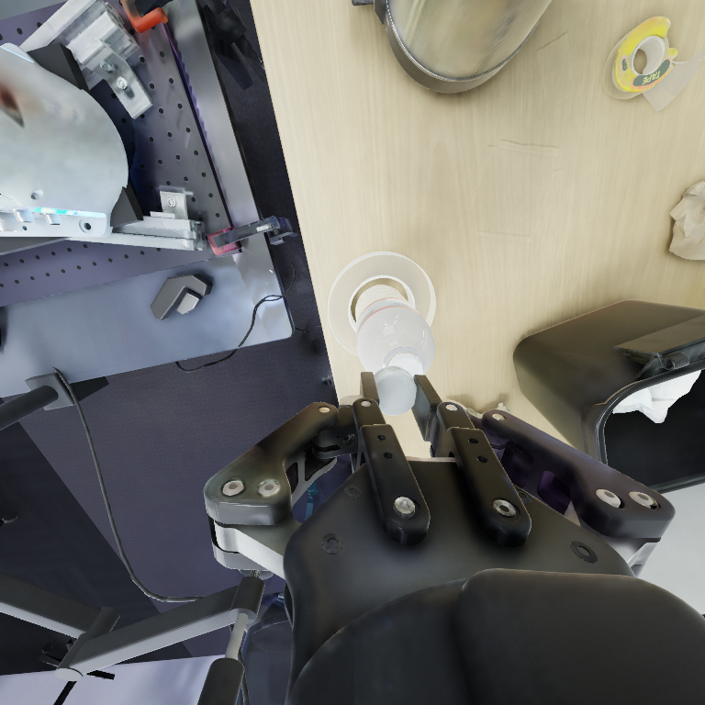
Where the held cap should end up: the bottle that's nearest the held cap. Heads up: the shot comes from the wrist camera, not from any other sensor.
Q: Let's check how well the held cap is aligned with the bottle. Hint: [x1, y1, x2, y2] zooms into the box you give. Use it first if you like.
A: [330, 320, 450, 440]
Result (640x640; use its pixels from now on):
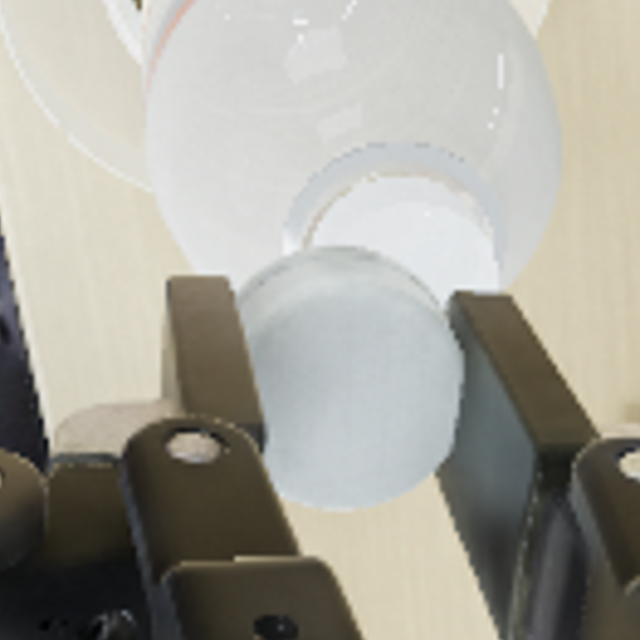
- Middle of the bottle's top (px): (408, 287)
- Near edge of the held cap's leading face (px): (293, 251)
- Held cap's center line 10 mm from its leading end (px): (344, 396)
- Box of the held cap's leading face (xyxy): [210, 244, 452, 471]
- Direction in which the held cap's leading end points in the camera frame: [-0.01, -0.27, 0.96]
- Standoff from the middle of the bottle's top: 12.9 mm
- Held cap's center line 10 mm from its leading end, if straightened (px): (343, 405)
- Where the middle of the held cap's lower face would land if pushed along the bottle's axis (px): (317, 309)
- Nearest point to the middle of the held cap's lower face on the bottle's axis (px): (428, 337)
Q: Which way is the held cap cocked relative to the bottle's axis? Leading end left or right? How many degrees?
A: Left, 3°
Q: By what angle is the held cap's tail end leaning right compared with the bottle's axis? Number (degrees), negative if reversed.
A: 3
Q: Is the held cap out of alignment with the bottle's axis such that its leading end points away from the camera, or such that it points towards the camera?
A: Away
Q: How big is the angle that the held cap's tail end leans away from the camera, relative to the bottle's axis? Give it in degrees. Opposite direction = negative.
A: -6
